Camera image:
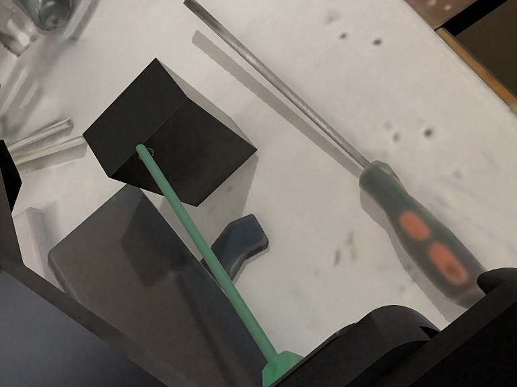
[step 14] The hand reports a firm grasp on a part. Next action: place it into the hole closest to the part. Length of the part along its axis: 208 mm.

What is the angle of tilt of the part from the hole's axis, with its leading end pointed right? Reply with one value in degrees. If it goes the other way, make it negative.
+1

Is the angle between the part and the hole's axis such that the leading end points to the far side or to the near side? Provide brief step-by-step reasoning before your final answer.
Leading end at x=140, y=147
50 mm back along its center line: x=182, y=214
If it were straight, that would be at x=191, y=222
The difference has a component of 9.5 px to the near side
At about 1.03 px/mm, that's 9.5 / 1.03 = 9.2 mm
Its back end leans asin(9.2 / 50) = 11° that way, so its leading end points to the far side
Final answer: far side

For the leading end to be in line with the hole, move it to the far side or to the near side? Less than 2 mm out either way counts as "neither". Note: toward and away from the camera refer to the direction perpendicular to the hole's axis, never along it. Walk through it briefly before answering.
Leading end at x=140, y=147, hole at x=146, y=154
Gap along the axis ≈ 2.1 mm
Pushed straight in, it lands at x=138, y=145
Its miss has a component of 12.0 px to the near side
Scale that way ≈ 1.23 px/mm
Offset = 12.0 / 1.23 = 9.8 mm
Final answer: far side

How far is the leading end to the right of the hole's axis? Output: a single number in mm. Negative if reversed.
-0.6
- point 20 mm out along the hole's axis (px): x=164, y=181
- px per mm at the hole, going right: 1.9
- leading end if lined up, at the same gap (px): x=148, y=157
